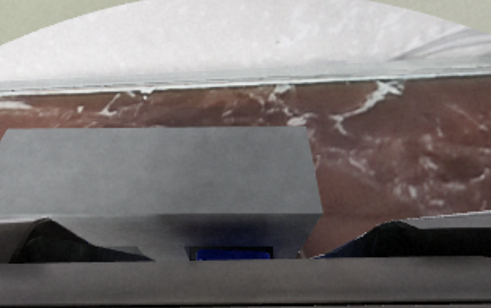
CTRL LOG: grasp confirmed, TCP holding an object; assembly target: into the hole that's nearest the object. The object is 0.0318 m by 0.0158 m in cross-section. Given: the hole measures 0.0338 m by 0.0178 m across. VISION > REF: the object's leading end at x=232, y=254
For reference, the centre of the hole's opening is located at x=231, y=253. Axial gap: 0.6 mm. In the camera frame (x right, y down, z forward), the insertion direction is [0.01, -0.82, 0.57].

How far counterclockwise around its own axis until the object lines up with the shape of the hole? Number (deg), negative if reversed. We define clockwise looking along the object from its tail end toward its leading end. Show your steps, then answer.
Across its leading end, its midline runs from x=196, y=252 to x=267, y=255
Matched to the hole, that would run from x=196, y=254 to x=268, y=254
So it's rolled about 9° clockwise
Final answer: 9
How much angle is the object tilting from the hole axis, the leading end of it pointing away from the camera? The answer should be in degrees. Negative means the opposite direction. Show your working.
If it were straight, the object would be seen about 74° from end-on
It's seen about 74° from end-on
Its tail end leans 74 - 74 = 0°
Final answer: 0
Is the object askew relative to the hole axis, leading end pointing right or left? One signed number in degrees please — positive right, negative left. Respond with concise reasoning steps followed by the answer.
Leading end at x=232, y=254
10 mm back along its center line: x=232, y=283
If it were straight, that would be at x=232, y=283
The difference has a component of 0.1 px right
At about 2.87 px/mm, that's 0.1 / 2.87 = 0.0 mm
Its tail end leans asin(0.0 / 10) = 0° that way
Final answer: 0
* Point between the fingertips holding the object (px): x=235, y=300
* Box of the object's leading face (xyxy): [196, 248, 268, 259]
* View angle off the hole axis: 74 degrees
